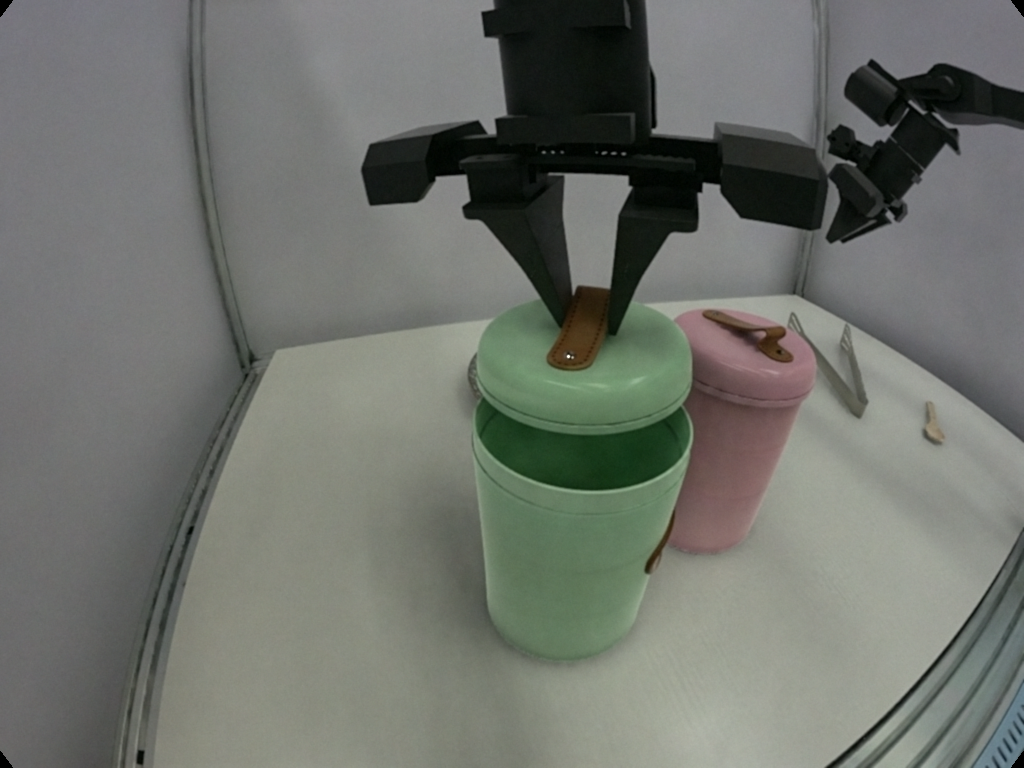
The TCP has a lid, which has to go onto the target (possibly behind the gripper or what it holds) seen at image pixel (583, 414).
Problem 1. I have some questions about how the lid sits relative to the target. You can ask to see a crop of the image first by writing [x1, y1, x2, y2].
[370, 270, 730, 630]
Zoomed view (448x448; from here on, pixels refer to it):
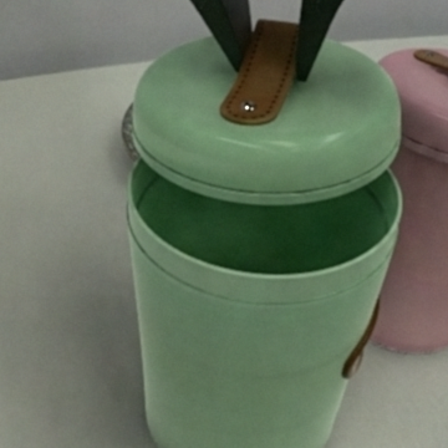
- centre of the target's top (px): (266, 179)
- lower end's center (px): (266, 120)
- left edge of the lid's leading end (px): (136, 115)
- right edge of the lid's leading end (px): (397, 127)
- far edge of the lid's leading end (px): (270, 65)
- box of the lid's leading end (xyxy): [133, 65, 399, 206]
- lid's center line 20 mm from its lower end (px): (267, 77)
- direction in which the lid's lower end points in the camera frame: [0.06, 0.84, 0.54]
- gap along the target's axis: 7.0 mm
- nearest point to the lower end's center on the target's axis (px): (267, 163)
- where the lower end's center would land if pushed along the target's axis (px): (265, 135)
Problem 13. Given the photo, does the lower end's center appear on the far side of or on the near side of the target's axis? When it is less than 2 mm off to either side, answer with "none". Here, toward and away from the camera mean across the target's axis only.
far side
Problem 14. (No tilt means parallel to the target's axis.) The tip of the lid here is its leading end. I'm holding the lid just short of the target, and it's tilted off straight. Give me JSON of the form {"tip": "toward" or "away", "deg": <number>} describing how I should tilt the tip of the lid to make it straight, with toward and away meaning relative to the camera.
{"tip": "toward", "deg": 2.3}
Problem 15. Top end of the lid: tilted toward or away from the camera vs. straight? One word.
toward
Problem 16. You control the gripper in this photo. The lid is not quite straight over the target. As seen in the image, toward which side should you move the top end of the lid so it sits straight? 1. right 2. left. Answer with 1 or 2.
1
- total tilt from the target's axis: 3.0°
